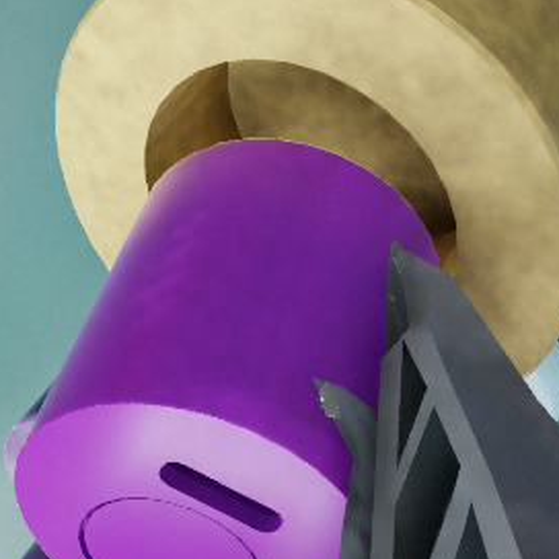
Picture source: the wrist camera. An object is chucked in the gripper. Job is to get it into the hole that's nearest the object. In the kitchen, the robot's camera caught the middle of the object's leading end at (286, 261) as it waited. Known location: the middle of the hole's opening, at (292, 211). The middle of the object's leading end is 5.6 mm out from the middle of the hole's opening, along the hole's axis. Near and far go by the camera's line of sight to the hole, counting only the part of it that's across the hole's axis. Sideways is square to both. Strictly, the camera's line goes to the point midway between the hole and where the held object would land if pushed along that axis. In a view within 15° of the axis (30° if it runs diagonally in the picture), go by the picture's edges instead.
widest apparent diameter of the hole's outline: 342 px
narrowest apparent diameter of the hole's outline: 248 px
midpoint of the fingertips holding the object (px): (238, 299)
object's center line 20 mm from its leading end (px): (227, 430)
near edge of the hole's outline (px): (372, 99)
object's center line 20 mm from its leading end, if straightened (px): (180, 410)
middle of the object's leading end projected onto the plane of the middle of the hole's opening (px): (311, 226)
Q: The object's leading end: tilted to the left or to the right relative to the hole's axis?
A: left
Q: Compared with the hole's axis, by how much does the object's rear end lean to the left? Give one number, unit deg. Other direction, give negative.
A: -11
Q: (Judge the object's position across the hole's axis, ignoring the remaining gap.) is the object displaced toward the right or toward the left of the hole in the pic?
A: toward the right
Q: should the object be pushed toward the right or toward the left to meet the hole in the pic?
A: toward the left
